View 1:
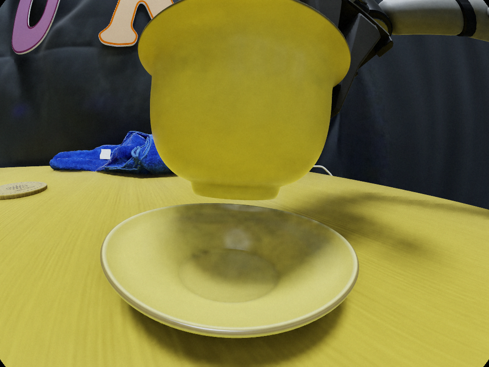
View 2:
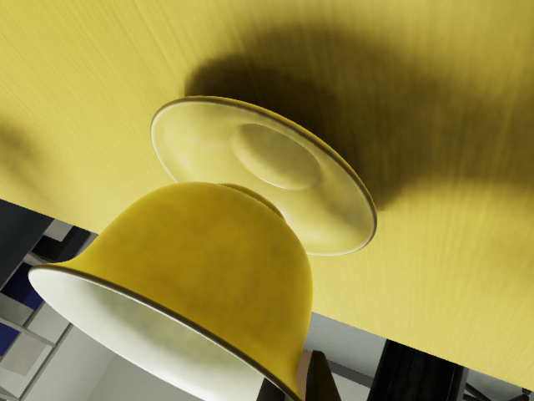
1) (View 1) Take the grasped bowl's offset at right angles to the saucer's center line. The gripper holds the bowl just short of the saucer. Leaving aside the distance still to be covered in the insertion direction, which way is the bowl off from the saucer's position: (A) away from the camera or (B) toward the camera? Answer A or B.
A
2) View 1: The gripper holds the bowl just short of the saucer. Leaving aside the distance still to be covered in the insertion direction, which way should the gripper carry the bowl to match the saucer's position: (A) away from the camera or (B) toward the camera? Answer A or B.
B
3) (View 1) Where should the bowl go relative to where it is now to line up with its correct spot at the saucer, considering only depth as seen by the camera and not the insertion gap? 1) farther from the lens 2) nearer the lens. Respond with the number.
2
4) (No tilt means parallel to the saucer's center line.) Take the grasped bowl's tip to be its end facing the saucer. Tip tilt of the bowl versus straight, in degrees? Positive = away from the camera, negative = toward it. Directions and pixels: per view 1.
-6°
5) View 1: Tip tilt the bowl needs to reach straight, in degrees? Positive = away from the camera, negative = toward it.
+6°
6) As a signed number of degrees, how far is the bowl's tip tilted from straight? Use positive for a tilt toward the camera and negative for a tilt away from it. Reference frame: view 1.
+6°
